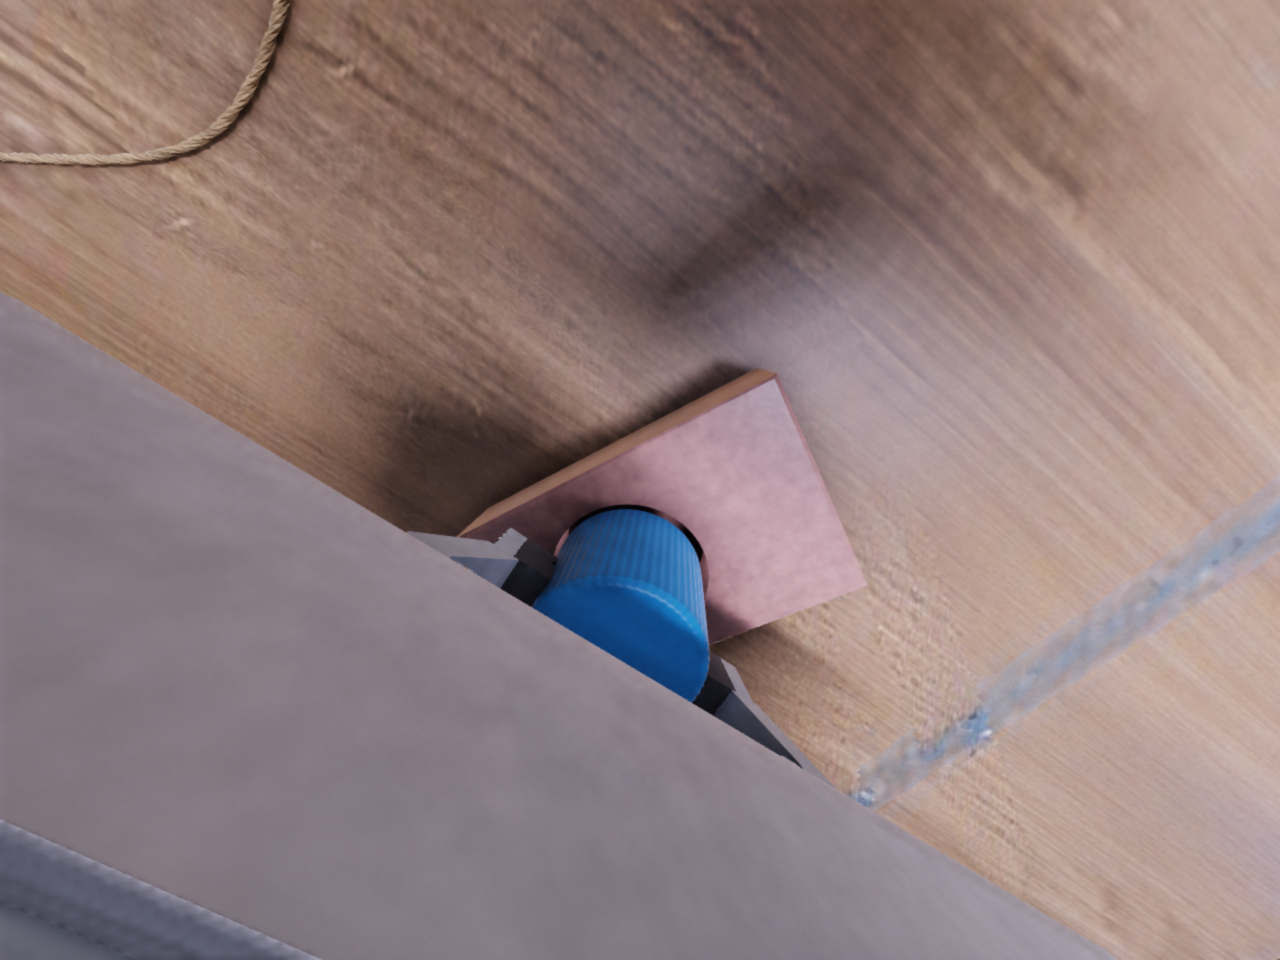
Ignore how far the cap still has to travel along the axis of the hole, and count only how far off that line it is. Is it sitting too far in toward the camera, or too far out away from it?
Too far in toward the camera

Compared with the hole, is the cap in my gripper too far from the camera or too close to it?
It's too close to the camera.

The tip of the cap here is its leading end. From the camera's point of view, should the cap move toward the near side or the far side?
Toward the far side.
